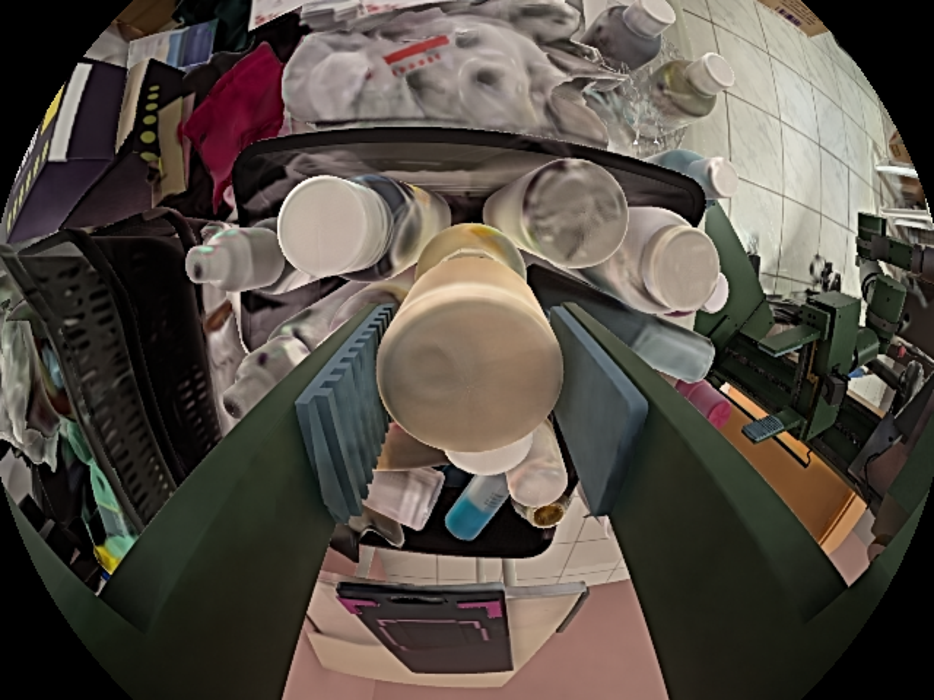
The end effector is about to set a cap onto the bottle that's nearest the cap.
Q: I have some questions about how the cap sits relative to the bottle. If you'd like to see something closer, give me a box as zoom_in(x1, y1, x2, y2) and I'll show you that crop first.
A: zoom_in(360, 220, 570, 430)
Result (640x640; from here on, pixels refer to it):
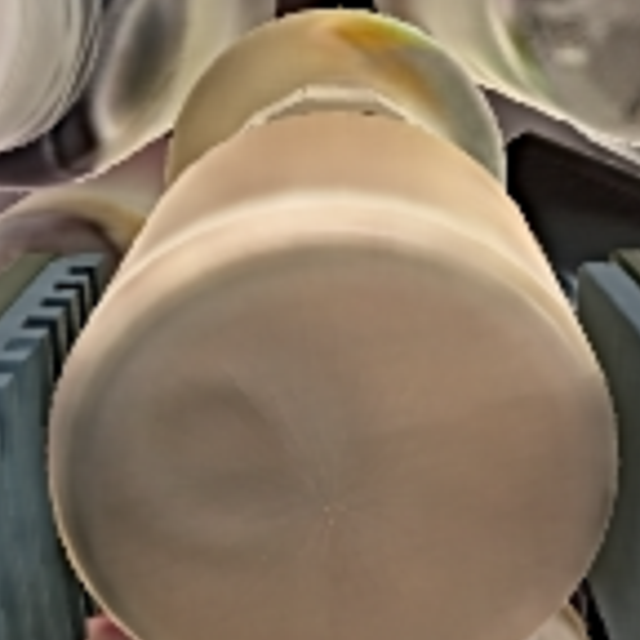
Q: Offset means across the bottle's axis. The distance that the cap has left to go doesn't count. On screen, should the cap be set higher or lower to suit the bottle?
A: higher
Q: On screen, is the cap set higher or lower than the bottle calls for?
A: lower
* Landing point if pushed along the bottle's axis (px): (335, 256)
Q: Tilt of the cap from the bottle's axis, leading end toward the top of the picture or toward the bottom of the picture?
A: Up
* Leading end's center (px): (336, 321)
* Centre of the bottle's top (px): (336, 239)
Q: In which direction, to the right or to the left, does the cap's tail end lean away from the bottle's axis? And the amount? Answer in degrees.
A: Right, 0.1°
